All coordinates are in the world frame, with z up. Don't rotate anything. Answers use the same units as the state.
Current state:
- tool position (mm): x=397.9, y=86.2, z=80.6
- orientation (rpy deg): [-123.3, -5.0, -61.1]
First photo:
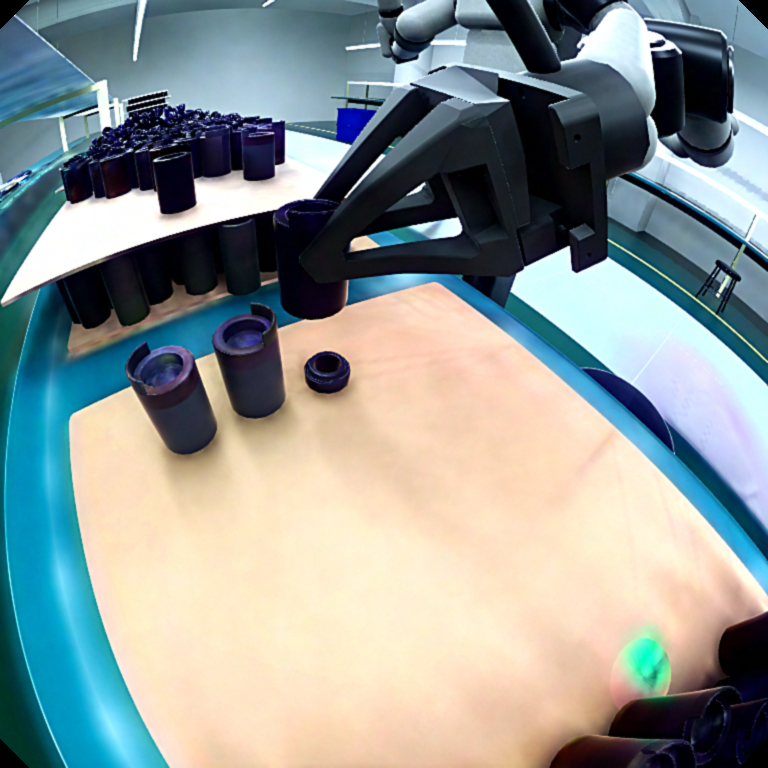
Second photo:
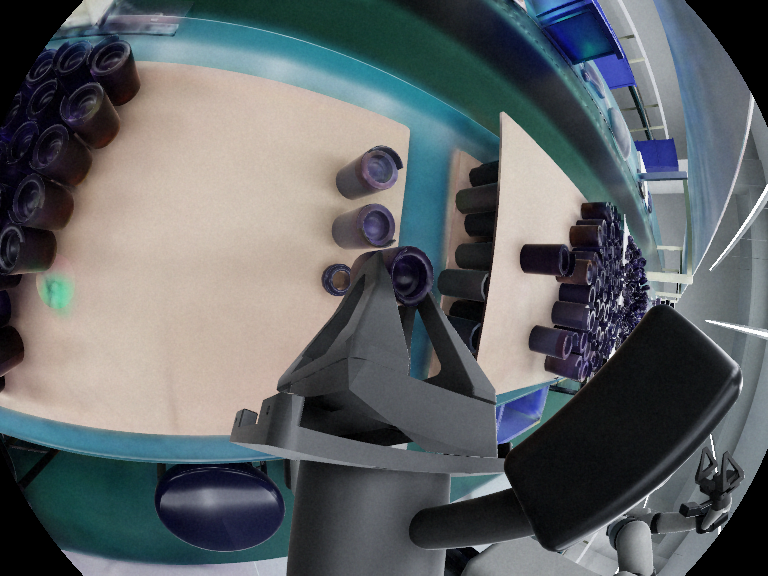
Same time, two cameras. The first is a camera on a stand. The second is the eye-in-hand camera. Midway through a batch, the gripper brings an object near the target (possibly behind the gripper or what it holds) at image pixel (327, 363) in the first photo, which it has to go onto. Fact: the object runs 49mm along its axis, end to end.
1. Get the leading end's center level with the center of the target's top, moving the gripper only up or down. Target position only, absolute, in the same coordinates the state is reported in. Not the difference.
x=397.9, y=86.2, z=39.5
